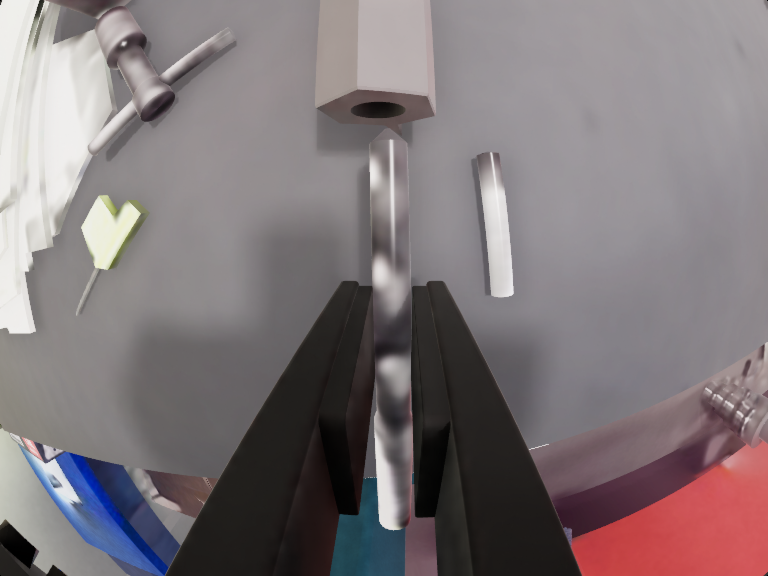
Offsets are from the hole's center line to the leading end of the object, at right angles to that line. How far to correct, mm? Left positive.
2.0 mm
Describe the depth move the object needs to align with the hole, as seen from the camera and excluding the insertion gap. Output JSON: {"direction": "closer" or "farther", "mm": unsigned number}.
{"direction": "closer", "mm": 1.5}
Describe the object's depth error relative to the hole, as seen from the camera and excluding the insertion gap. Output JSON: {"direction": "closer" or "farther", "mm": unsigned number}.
{"direction": "farther", "mm": 1.5}
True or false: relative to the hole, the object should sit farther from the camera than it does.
False
